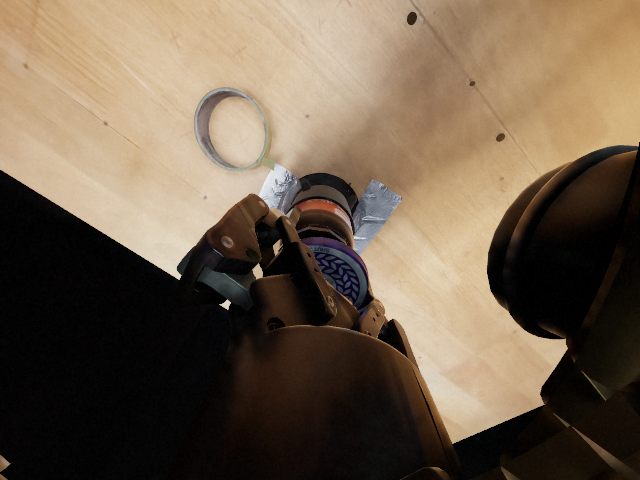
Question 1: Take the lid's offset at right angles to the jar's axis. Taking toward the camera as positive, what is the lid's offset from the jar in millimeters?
3.0 mm

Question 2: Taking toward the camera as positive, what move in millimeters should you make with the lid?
-3.0 mm

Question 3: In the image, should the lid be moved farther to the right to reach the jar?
No

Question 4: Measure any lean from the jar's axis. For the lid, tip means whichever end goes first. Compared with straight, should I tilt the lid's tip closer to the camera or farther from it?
Farther from the camera.

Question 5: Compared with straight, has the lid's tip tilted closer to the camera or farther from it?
Closer to the camera.
